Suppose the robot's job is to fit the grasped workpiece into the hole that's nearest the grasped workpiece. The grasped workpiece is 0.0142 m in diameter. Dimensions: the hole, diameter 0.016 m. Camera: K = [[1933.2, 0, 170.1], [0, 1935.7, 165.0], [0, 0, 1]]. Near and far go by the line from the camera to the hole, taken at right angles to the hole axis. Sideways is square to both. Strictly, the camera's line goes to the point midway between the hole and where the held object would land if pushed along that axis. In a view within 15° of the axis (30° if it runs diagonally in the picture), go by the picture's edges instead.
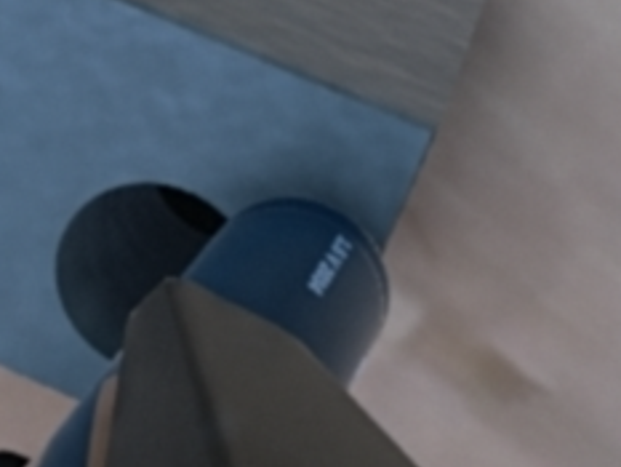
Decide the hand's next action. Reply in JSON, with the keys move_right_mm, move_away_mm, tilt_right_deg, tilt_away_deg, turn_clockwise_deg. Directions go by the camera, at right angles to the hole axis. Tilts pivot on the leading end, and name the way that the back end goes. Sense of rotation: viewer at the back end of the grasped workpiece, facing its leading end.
{"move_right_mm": -9.7, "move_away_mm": 6.5, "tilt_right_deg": 4, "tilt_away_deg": -4, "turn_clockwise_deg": 0}
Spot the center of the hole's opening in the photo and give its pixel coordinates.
[154, 280]
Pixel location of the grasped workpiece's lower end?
[299, 282]
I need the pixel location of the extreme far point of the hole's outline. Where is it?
[110, 361]
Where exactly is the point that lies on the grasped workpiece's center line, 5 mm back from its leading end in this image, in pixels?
[281, 308]
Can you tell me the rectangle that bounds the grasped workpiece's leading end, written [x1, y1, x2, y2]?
[210, 193, 392, 368]
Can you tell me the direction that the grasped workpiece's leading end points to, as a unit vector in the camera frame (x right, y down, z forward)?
[0.32, -0.33, 0.89]
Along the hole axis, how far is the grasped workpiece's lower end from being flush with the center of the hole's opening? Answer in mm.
1 mm
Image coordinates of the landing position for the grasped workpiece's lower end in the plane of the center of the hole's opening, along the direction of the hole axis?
[302, 276]
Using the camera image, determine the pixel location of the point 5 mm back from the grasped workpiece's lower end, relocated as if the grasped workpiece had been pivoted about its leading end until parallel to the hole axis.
[287, 307]
